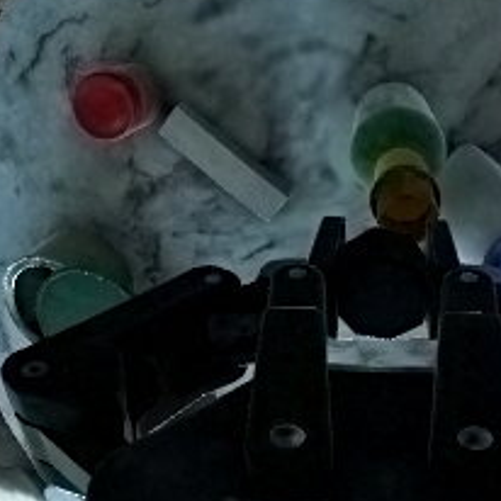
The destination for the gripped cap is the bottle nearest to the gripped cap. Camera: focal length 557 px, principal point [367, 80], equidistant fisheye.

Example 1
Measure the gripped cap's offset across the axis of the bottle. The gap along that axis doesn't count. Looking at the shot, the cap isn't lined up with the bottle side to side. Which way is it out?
Left
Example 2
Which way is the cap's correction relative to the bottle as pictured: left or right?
Right
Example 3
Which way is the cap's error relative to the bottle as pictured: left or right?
Left
